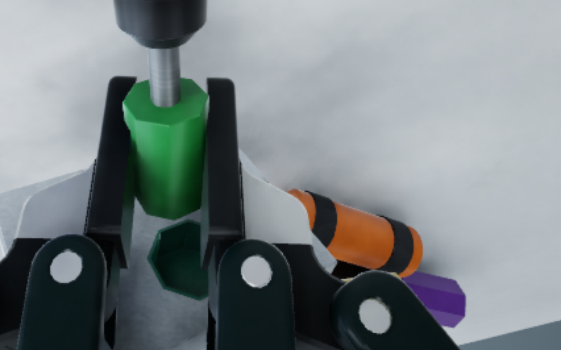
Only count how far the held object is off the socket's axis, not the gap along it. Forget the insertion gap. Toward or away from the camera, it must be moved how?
Toward the camera
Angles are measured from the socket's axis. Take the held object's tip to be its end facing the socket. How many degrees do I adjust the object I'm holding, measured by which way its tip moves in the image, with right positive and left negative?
-8°
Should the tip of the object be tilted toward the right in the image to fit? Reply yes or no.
no
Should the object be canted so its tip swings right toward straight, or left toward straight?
Left
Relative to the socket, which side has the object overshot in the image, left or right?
Left
